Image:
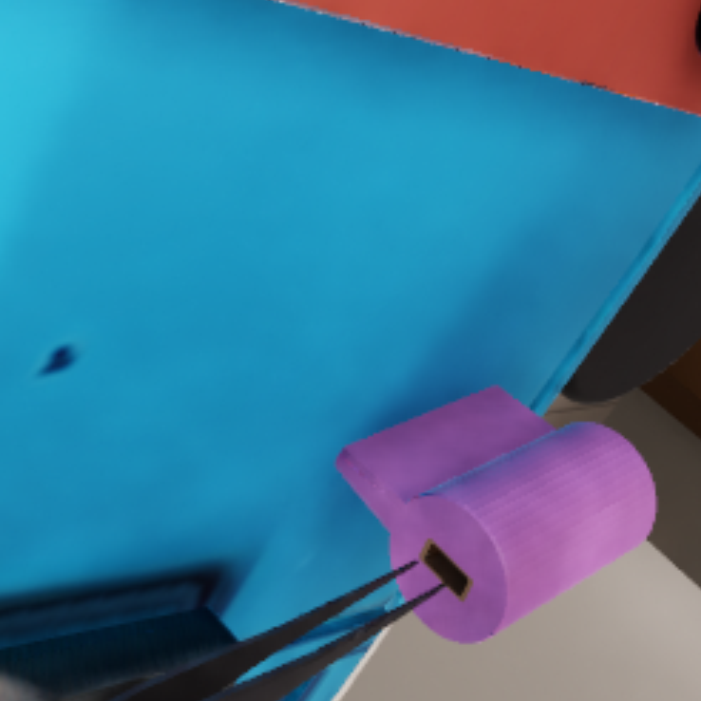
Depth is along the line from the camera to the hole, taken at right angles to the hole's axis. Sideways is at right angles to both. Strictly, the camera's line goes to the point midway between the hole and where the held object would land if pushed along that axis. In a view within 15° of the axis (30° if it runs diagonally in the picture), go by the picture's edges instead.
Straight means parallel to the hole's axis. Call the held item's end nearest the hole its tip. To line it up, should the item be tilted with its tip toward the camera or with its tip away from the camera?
Tilt it 5° with its tip toward the camera.
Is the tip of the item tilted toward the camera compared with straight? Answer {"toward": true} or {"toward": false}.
{"toward": false}
